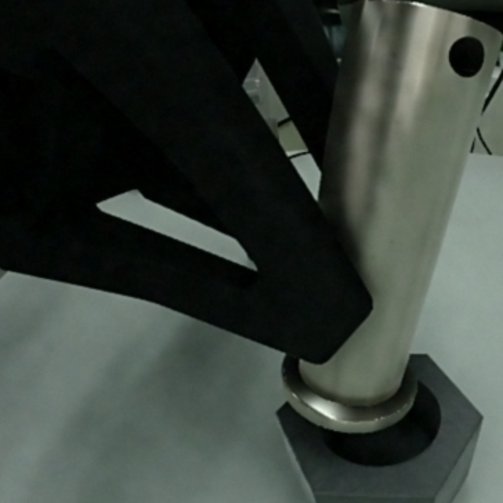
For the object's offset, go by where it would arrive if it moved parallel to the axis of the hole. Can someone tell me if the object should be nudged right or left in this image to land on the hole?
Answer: It should be nudged right.
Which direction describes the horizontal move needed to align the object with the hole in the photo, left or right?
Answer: Right
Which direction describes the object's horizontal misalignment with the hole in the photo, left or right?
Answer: Left
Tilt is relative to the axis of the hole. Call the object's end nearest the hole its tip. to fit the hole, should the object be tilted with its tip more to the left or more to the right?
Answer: right
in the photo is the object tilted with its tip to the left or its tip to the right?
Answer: left
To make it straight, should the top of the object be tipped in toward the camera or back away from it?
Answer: It should be tipped 2 degrees in toward the camera.
